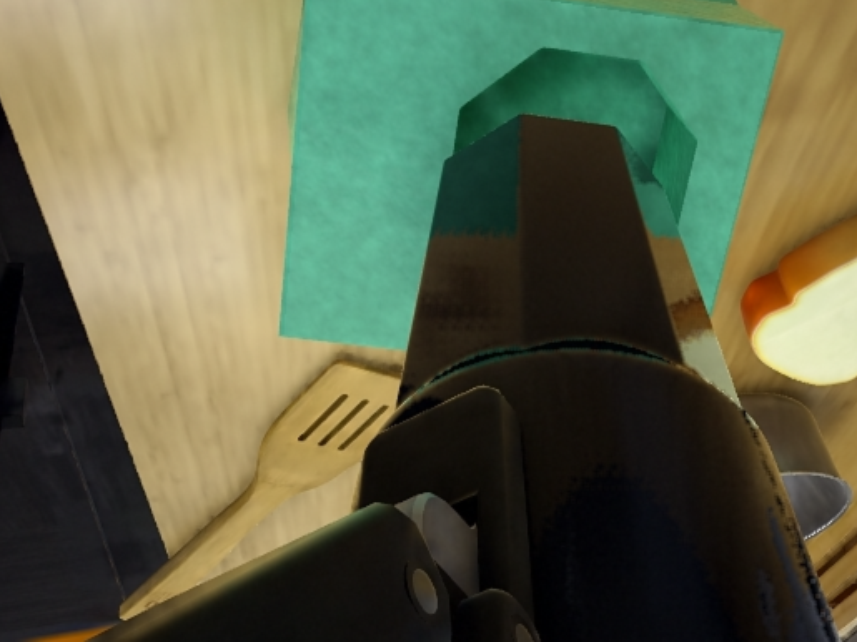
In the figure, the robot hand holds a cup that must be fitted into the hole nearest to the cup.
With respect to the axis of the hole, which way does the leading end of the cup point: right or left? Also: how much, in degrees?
right, 8°
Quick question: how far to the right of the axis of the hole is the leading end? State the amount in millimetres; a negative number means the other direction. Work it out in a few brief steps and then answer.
Leading end at x=546, y=210, hole at x=571, y=172
Gap along the axis ≈ 19.6 mm
Pushed straight in, it lands at x=538, y=183
Its miss has a component of 34.1 px left
Scale that way ≈ 4.01 px/mm
Offset = 34.1 / 4.01 = 8.5 mm
Answer: -8.5
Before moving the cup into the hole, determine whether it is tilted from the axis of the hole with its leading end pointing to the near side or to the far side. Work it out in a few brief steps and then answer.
If it were straight, the cup would be seen about 21° from end-on
It's seen about 37° from end-on
Its rear end leans 37 - 21 = 16° to the far side, so its leading end points to the near side
Answer: near side
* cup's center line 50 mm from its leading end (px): x=556, y=366
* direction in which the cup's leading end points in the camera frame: [0.01, -0.63, 0.78]
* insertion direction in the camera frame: [-0.03, -0.37, 0.93]
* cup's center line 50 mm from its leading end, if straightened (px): x=571, y=302
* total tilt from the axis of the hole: 17°
